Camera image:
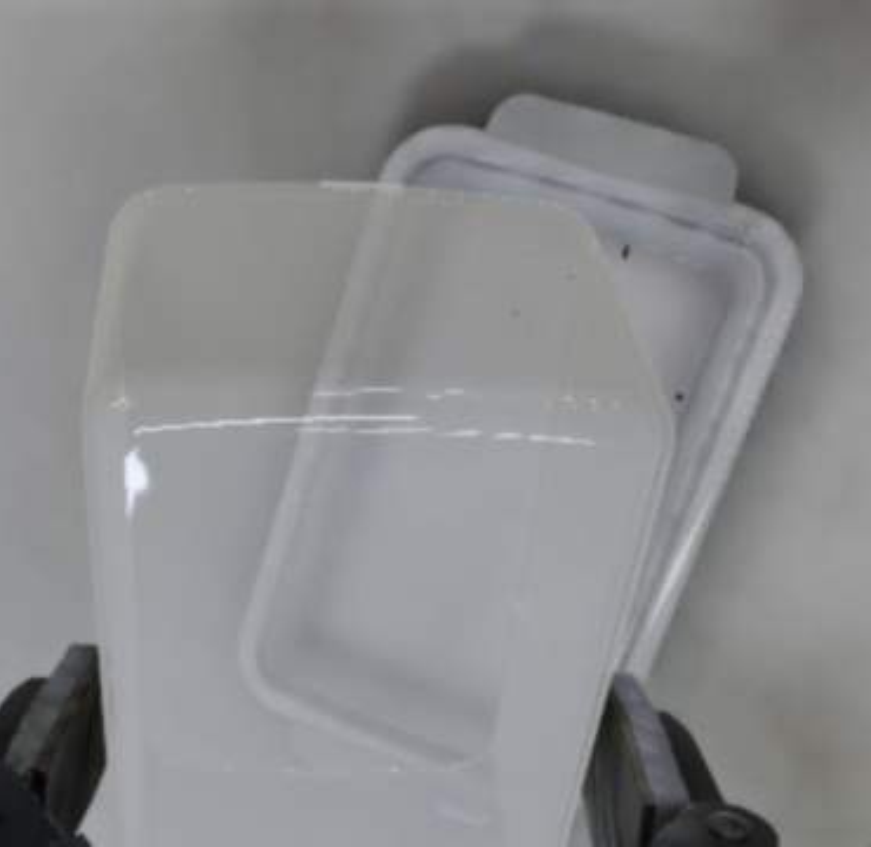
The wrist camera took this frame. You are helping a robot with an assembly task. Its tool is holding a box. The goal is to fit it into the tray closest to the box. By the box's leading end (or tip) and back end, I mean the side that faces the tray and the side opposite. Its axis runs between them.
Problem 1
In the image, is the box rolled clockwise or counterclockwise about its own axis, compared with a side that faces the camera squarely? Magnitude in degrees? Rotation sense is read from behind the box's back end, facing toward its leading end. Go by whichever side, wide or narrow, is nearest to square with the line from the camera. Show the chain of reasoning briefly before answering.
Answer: Across its leading end, its midline runs from (124, 523) to (540, 533)
Square to the camera, that would run from (126, 544) to (543, 513)
So it's rolled about 7° clockwise
So: 7° clockwise

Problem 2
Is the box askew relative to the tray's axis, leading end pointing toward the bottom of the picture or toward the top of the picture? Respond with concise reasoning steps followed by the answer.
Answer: Leading end at (334, 529)
50 mm back along its center line: (348, 710)
If it were straight, that would be at (259, 602)
The difference has a component of 113.1 px toward the bottom of the picture
At about 5.83 px/mm, that's 113.1 / 5.83 = 19.4 mm
Its back end leans asin(19.4 / 50) = 23° that way, so its leading end points toward the top of the picture
So: Up

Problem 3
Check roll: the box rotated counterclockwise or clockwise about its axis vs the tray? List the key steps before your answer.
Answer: Across its leading end, its midline runs from (124, 523) to (540, 533)
Matched to the tray, that would run from (126, 488) to (529, 566)
So it's rolled about 12° counterclockwise
So: Counterclockwise

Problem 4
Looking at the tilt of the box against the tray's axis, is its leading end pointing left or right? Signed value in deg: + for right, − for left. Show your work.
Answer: Leading end at (334, 529)
50 mm back along its center line: (348, 710)
If it were straight, that would be at (259, 602)
The difference has a component of 78.8 px right
At about 5.9 px/mm, that's 78.8 / 5.9 = 13.4 mm
Its back end leans asin(13.4 / 50) = 16° that way, so its leading end points left
So: -16

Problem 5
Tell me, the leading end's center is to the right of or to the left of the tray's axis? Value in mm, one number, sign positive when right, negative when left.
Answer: -27.8

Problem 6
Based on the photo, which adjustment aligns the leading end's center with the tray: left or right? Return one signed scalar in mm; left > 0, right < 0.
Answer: -27.8

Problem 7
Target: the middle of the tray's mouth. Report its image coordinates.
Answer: (492, 485)

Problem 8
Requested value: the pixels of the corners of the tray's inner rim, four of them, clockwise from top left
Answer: (414, 131), (797, 243), (566, 819), (242, 683)

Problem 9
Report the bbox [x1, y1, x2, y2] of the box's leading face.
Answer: [104, 169, 611, 774]

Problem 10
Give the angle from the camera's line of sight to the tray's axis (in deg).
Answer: 13

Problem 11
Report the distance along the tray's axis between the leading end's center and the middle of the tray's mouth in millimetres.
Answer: Hard to tell when looking along the axis: roughly 44 to 70 mm. A side view would settle it.

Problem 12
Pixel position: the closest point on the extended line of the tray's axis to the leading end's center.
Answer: (469, 532)
